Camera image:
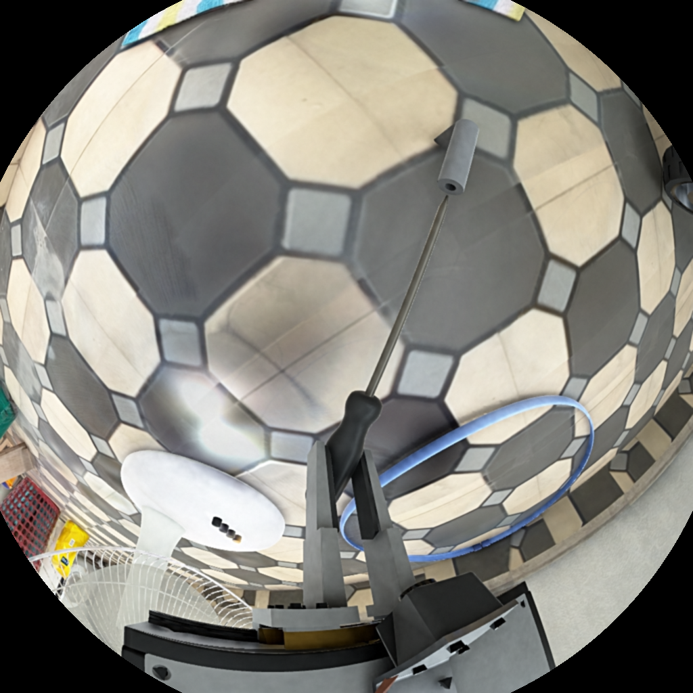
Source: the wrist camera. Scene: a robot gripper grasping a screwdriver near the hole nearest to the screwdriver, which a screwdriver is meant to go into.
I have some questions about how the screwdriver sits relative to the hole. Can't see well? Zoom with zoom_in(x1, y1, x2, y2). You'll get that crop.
zoom_in(380, 150, 480, 250)
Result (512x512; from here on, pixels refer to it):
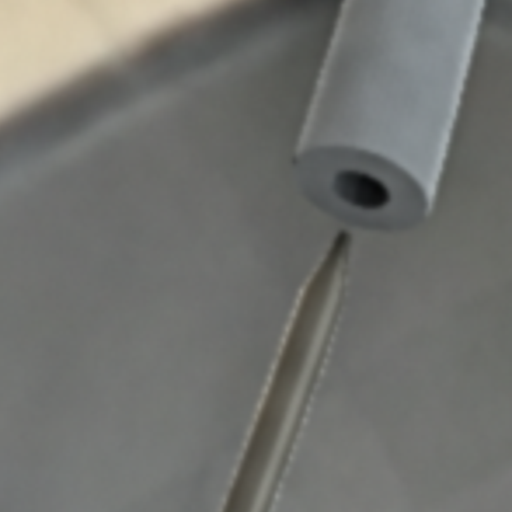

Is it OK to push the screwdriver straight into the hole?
No. Shift the screwdriver 5.2 mm nearer to the camera. Then guide it straight in.

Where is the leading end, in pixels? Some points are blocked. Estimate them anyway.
(344, 235)

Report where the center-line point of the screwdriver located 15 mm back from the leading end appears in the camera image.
(301, 358)

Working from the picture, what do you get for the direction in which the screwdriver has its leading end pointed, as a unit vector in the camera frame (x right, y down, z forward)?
[0.37, -0.92, -0.12]

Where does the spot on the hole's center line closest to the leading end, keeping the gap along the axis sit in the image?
(354, 208)

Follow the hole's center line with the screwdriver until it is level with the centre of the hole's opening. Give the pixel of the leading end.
(350, 216)

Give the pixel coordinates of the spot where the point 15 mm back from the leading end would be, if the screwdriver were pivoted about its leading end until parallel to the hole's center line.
(306, 358)
